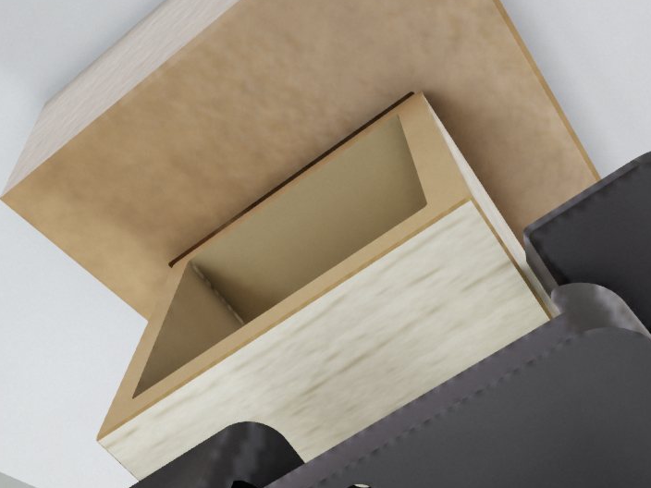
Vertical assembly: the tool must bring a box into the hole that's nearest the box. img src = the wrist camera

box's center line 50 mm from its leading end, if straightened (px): (402, 420)

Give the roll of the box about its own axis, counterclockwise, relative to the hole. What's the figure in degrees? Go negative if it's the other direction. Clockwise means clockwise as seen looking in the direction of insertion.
-1

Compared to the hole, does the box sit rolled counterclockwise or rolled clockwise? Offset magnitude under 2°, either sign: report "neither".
neither
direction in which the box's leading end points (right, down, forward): [0.00, -0.47, 0.88]

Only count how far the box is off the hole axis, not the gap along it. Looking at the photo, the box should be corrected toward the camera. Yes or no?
No
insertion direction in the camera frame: [-0.08, -0.64, 0.76]
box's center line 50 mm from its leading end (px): (386, 387)
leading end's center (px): (376, 294)
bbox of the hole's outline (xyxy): [167, 90, 555, 416]
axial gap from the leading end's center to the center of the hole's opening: 13 mm
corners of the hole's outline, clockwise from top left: (167, 264), (412, 90), (555, 294), (337, 416)

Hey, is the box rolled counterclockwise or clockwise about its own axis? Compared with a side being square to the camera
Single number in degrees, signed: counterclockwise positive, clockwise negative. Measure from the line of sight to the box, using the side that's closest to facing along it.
28

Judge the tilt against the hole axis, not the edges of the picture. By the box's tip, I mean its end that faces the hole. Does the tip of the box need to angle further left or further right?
Further left

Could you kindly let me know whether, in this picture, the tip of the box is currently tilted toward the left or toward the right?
The tip is tilted toward the right.

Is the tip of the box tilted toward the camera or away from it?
away

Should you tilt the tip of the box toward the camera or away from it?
toward
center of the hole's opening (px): (368, 279)
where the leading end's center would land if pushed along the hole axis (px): (370, 268)
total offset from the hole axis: 4 mm
